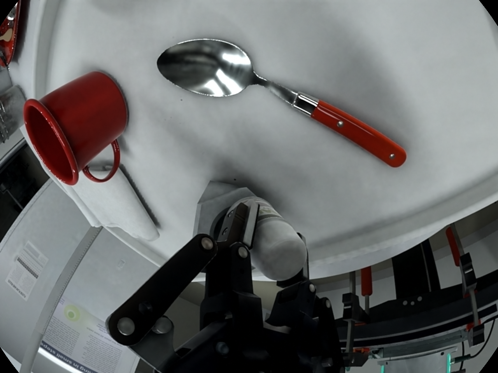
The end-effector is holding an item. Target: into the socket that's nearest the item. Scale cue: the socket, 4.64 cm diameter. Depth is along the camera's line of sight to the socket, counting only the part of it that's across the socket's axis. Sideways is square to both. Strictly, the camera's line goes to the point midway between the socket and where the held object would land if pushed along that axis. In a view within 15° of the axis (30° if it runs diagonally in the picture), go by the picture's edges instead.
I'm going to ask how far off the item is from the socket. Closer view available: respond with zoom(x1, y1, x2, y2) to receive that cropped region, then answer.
zoom(150, 130, 340, 320)
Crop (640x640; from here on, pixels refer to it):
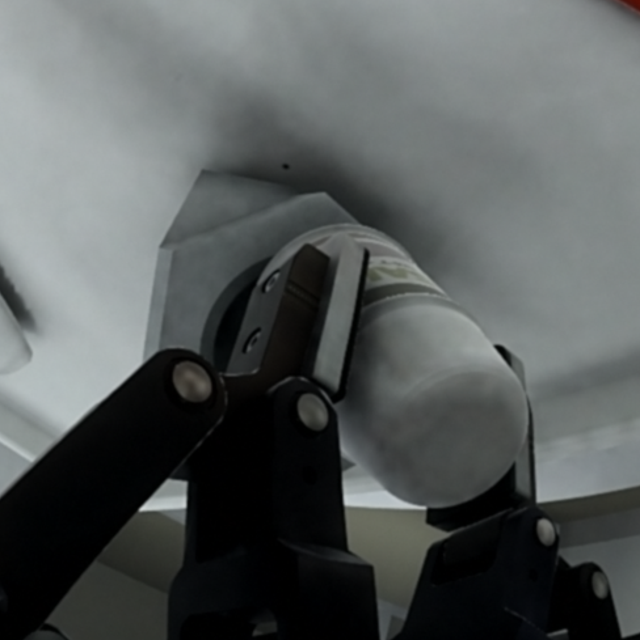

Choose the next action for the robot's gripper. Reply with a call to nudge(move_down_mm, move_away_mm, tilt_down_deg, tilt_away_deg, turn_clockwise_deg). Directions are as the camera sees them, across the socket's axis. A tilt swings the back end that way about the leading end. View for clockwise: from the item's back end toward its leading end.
nudge(13.7, -3.2, -13, 2, 0)

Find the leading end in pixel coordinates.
(339, 311)

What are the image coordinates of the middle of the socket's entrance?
(300, 353)

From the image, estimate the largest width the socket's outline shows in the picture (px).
177 px

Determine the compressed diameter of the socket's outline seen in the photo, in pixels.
164 px

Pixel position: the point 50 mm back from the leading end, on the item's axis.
(413, 392)

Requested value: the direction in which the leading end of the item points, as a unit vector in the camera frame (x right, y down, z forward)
[-0.27, -0.14, 0.95]

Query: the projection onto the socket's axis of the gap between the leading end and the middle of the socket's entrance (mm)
5.4 mm

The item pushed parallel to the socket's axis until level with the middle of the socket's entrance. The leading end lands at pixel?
(331, 309)
